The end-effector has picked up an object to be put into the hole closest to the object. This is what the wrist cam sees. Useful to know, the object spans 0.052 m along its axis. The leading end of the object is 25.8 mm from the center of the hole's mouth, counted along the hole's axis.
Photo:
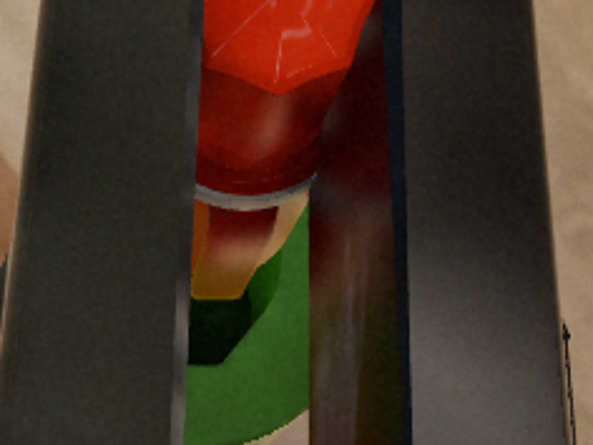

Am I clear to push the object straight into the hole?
Yes. It's lined up and straight, so slide it straight in.

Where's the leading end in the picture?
[214, 205]

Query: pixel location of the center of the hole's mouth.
[196, 268]

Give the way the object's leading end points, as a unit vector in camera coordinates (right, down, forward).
[-0.04, 0.33, 0.94]

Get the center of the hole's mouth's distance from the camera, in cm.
15.8 cm

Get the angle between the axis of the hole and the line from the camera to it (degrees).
9

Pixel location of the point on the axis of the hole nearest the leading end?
[216, 208]

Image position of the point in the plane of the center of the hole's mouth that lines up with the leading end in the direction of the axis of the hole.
[195, 266]

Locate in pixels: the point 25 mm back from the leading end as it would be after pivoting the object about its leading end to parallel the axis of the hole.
[241, 119]
